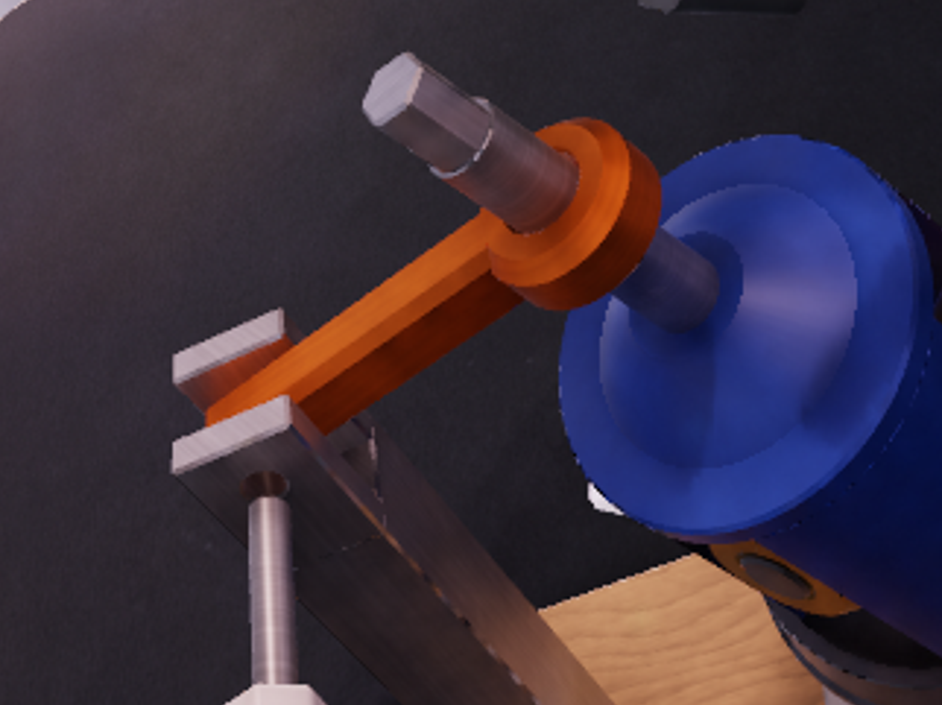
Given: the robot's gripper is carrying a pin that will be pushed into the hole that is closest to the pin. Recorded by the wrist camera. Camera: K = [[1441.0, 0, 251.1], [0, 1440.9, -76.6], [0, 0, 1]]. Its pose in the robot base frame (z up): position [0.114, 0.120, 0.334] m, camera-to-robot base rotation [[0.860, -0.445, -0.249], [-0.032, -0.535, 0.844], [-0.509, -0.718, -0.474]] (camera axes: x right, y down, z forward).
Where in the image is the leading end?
(268, 503)
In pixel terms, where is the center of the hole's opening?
(264, 486)
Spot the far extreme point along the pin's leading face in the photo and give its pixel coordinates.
(269, 514)
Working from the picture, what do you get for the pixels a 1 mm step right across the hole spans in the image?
6.8
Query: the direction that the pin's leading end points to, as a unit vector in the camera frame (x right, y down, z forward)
[-0.03, -0.61, 0.79]
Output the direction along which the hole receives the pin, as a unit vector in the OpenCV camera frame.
[-0.03, -0.54, 0.84]
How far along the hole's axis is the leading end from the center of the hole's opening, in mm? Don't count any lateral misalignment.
3.2 mm
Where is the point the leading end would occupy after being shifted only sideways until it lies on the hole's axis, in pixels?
(265, 505)
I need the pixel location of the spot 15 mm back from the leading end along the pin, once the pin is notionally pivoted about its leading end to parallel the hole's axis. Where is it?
(273, 599)
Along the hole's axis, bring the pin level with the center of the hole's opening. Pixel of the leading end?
(267, 484)
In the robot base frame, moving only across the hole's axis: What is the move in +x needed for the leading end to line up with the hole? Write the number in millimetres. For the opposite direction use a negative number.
-0.7
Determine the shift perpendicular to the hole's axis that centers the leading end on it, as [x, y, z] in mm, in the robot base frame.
[-0.7, 0.0, -0.2]
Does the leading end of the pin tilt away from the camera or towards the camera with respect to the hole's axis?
Towards
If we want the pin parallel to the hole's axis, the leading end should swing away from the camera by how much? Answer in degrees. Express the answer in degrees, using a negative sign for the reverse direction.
+5.2
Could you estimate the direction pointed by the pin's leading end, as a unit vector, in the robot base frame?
[0.05, 1.00, 0.08]
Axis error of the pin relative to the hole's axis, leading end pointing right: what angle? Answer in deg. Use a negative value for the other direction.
+0.6
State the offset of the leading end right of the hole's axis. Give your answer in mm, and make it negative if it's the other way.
+0.5
